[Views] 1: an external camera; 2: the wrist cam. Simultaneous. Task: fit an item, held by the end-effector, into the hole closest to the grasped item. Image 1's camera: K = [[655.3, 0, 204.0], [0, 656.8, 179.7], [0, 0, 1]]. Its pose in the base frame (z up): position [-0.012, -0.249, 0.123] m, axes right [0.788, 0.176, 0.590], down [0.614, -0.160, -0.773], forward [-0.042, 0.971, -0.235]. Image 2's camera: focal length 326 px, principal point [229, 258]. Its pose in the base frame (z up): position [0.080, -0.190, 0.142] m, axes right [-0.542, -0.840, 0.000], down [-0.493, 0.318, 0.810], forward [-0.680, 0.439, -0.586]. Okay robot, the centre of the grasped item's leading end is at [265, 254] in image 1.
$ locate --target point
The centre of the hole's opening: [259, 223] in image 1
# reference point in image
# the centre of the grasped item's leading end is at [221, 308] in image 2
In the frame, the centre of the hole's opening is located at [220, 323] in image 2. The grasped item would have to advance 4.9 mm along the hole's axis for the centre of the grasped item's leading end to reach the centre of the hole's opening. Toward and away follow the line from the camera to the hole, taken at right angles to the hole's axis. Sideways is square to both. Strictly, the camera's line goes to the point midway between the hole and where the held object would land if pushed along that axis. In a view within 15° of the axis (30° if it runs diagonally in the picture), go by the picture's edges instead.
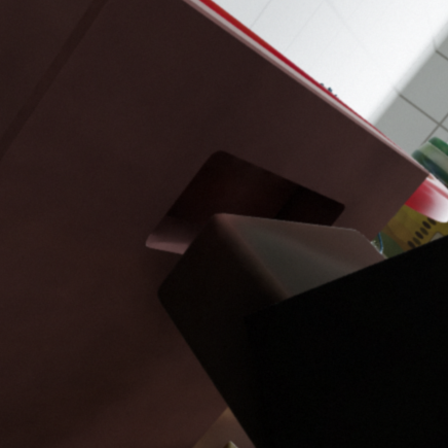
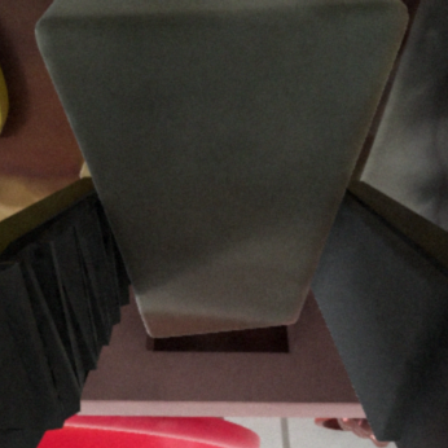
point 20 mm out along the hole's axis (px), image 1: [333, 300]
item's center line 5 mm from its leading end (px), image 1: [282, 274]
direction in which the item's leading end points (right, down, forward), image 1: [-0.53, -0.64, 0.56]
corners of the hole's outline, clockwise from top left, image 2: [152, 297], [290, 298], [296, 353], [143, 351]
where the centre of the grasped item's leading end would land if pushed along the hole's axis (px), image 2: [221, 315]
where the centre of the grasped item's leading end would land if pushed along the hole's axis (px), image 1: [249, 236]
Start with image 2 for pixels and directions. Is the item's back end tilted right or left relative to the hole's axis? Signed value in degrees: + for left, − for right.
0
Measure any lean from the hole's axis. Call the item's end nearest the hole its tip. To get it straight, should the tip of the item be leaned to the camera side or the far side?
Lean it 3° to the far side.
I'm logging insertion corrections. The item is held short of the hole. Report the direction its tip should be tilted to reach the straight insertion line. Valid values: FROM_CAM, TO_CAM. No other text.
FROM_CAM
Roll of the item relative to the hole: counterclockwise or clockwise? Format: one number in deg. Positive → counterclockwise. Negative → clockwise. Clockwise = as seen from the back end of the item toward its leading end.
+7
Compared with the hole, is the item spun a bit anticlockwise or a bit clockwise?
anticlockwise
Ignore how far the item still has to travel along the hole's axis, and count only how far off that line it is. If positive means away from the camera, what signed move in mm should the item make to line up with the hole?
-3.1 mm
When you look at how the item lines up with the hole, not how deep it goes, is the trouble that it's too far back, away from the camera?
Yes
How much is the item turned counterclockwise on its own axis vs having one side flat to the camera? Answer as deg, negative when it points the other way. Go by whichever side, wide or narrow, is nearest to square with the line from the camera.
+5
